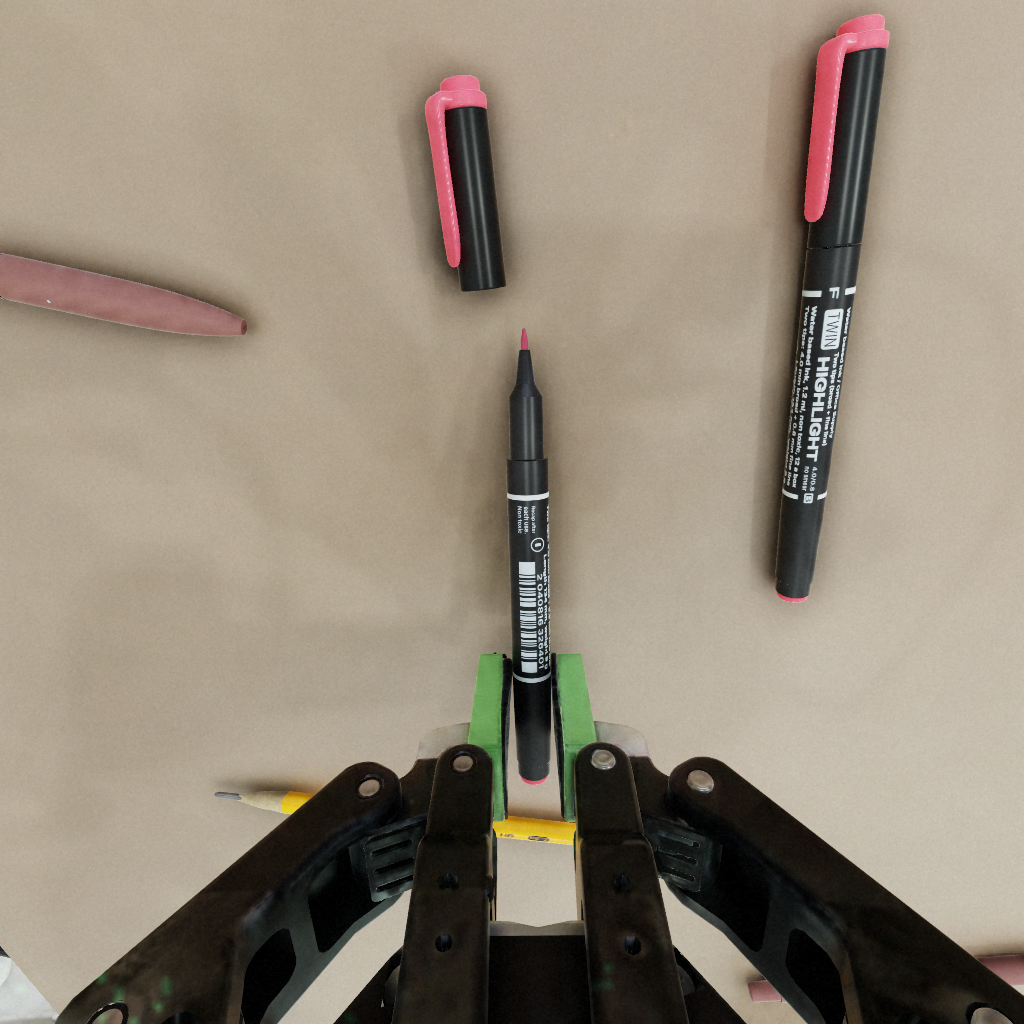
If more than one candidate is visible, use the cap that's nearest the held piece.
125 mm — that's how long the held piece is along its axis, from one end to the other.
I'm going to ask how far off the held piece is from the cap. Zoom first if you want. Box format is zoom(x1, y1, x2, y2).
zoom(410, 240, 650, 480)
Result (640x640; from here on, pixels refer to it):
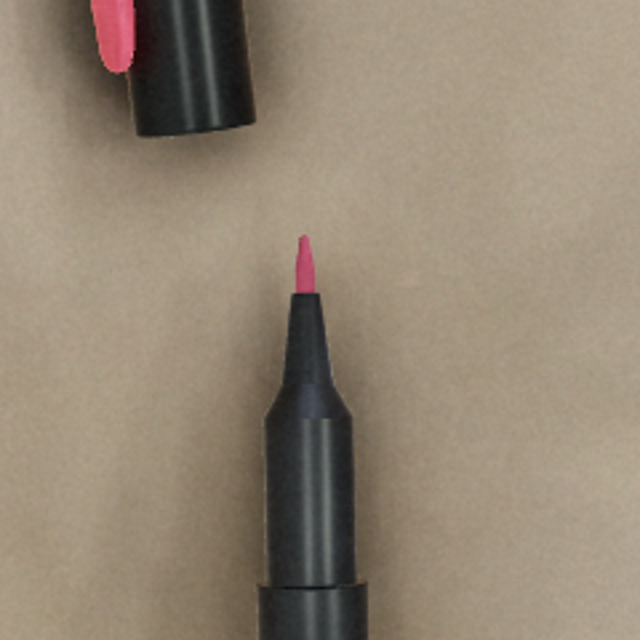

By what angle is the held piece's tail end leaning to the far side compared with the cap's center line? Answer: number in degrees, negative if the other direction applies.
-12

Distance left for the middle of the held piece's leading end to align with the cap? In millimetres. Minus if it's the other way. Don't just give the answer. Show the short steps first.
Leading end at [304, 234], cap at [196, 130]
Gap along the axis ≈ 9.9 mm
Pushed straight in, it lands at [293, 118]
Its miss has a component of 97.8 px right
Scale that way ≈ 11.42 px/mm
Offset = 97.8 / 11.42 = 8.6 mm
Final answer: +8.6

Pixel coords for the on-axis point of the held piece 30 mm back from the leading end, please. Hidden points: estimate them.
[311, 564]

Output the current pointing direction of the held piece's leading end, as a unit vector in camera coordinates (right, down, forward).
[-0.03, -0.97, -0.23]

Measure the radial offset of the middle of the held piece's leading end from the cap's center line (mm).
8.7 mm
